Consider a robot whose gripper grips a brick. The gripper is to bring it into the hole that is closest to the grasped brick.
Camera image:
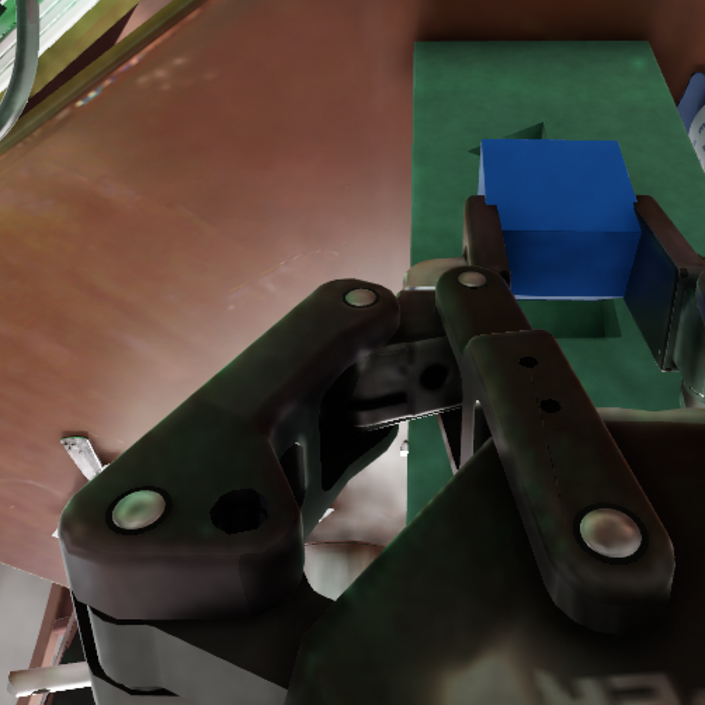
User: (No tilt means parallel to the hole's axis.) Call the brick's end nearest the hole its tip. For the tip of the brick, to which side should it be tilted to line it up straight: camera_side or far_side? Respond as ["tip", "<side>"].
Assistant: ["tip", "far_side"]

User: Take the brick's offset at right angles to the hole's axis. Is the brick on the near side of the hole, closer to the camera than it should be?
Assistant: Yes

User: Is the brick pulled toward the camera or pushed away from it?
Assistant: pulled
